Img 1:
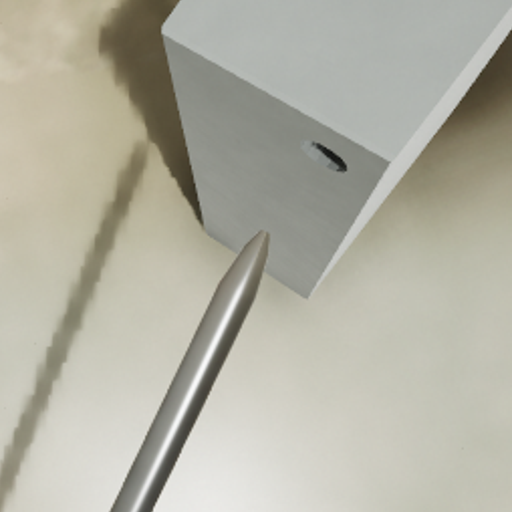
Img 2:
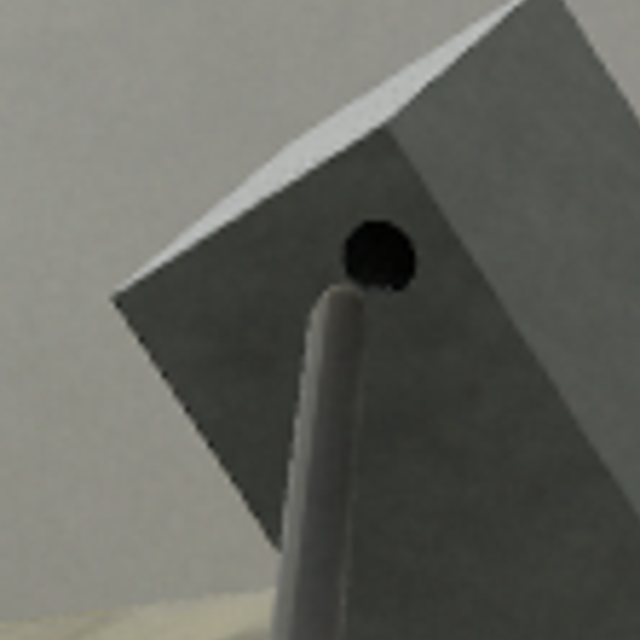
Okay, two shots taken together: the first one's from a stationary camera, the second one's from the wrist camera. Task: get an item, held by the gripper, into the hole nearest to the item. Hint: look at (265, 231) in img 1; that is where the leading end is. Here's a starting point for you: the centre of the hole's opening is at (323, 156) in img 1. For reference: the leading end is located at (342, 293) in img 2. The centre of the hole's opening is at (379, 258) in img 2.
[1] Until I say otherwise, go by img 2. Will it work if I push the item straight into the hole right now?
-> Not yet. Tilt the item's back end 14 degrees left, pivoting on its leading end. Then guide it straight in.
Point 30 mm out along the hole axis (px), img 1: (143, 394)
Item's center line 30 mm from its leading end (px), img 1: (141, 487)
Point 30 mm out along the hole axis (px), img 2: (256, 377)
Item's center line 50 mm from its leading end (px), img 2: (314, 550)
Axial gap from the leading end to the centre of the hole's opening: 9.4 mm
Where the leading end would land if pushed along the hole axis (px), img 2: (378, 258)
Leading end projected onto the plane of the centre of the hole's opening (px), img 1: (322, 155)

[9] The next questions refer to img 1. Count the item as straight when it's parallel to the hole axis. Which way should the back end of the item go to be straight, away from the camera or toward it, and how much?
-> Toward the camera, 8 degrees.

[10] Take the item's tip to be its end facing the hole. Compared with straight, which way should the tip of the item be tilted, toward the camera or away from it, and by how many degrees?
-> Away from the camera, 8°
